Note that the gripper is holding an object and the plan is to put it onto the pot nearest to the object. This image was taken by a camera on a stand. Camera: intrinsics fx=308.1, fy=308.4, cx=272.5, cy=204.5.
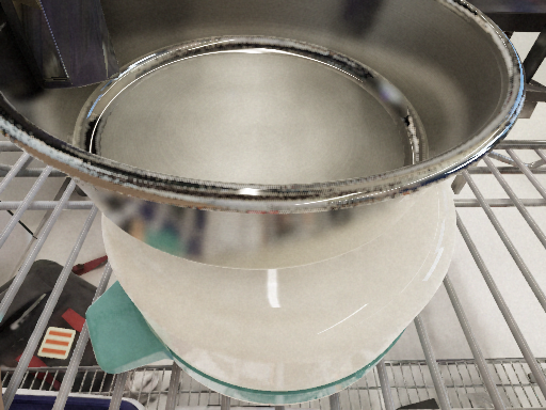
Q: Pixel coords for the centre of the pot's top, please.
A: (280, 164)
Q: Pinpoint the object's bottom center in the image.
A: (257, 126)
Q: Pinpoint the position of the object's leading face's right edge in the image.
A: (410, 134)
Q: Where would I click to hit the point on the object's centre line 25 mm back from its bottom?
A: (259, 30)
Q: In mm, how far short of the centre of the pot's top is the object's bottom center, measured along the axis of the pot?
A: 19.9 mm
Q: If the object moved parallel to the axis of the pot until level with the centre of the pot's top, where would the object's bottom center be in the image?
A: (258, 178)
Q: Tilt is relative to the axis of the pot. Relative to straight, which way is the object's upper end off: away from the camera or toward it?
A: Its upper end is off toward the camera.
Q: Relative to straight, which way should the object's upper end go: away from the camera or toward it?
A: Its upper end should go away from the camera.
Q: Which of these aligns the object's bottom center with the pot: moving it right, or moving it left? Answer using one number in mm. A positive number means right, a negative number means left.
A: 7.1
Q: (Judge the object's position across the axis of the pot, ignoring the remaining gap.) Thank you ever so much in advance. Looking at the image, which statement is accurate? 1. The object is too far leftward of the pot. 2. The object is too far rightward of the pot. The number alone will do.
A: 1
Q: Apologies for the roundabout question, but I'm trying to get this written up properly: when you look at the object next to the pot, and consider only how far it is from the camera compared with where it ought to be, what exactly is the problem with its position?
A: It's too close to the camera
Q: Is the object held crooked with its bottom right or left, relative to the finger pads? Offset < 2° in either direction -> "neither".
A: left
